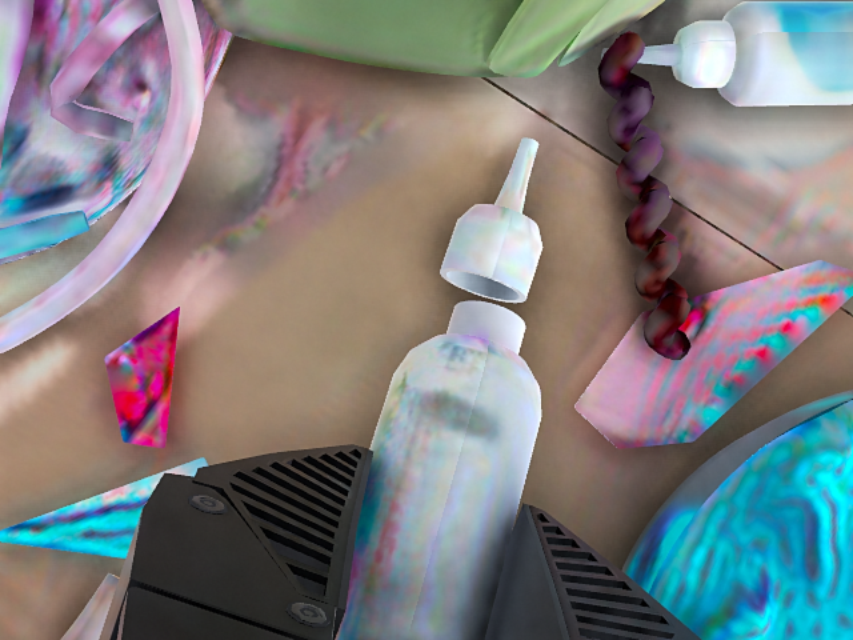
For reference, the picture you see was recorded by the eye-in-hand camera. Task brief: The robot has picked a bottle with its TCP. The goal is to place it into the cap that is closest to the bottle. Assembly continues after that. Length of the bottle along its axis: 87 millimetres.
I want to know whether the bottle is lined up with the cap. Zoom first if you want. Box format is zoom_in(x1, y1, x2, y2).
zoom_in(340, 130, 750, 540)
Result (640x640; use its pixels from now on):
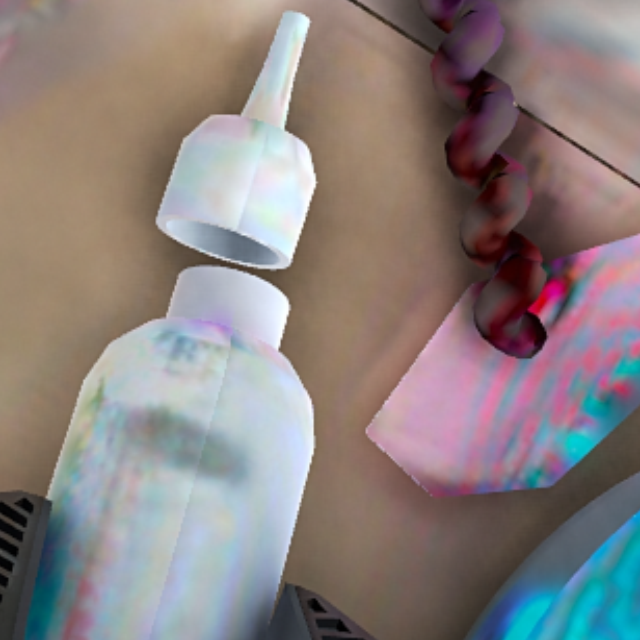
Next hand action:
Tilt the bottle's rear end 12° away from the camera, pivoting on its leading end. Shift the bottle 3.5 mm left and 7.4 mm away from the camera. Then push it straight in.
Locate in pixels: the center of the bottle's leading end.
(233, 293)
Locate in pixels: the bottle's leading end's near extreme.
(240, 271)
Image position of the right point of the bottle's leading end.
(288, 310)
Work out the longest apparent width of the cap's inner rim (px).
120 px
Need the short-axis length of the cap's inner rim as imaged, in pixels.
28 px
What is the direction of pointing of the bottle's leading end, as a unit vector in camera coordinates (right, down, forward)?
[0.28, -0.88, 0.38]
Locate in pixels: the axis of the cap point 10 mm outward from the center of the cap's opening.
(200, 309)
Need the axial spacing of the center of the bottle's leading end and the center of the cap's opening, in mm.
8.0 mm
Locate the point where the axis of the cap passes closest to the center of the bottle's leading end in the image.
(205, 296)
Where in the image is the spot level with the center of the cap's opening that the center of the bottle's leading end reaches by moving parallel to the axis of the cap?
(251, 238)
